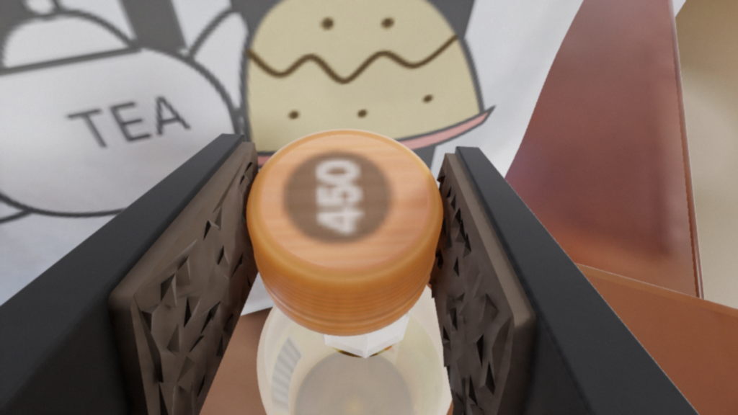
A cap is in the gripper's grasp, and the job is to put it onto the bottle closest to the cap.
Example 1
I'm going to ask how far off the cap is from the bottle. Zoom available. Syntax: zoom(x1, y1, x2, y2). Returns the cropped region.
zoom(160, 85, 490, 415)
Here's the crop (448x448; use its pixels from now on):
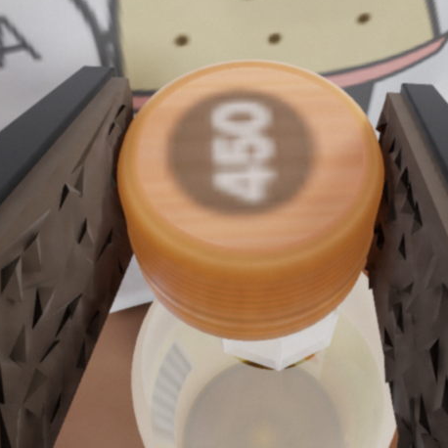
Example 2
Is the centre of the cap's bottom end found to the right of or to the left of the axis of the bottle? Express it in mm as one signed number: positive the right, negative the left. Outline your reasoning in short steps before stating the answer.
Leading end at (252,229), bottle at (275,264)
Gap along the axis ≈ 19.9 mm
Pushed straight on, it lands at (252,287)
Its miss has a component of 22.5 px to the left
Scale that way ≈ 6.0 px/mm
Offset = 22.5 / 6.0 = 3.8 mm
Answer: -3.8
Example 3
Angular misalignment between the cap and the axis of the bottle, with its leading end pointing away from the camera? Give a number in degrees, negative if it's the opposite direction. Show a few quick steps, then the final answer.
If it were straight, the cap would be seen about 28° from end-on
It's seen about 29° from end-on
Its upper end leans 29 - 28 = 1° further from the camera, so its leading end points nearer to the camera
Answer: -1
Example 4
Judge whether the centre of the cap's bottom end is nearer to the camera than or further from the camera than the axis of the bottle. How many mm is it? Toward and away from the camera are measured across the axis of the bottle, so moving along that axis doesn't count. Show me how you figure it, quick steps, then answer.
Leading end at (252,229), bottle at (275,264)
Gap along the axis ≈ 19.9 mm
Pushed straight on, it lands at (252,287)
Its miss has a component of 23.6 px nearer to the camera
Scale that way ≈ 5.55 px/mm
Offset = 23.6 / 5.55 = 4.3 mm
Answer: 4.3 mm nearer
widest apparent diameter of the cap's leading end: 231 px
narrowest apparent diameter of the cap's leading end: 203 px
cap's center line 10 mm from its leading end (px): (252,190)
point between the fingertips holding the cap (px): (254,170)
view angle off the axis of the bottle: 25°
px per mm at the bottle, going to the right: 5.9
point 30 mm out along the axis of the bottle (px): (283,164)
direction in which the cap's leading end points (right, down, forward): [-0.04, 0.57, 0.82]
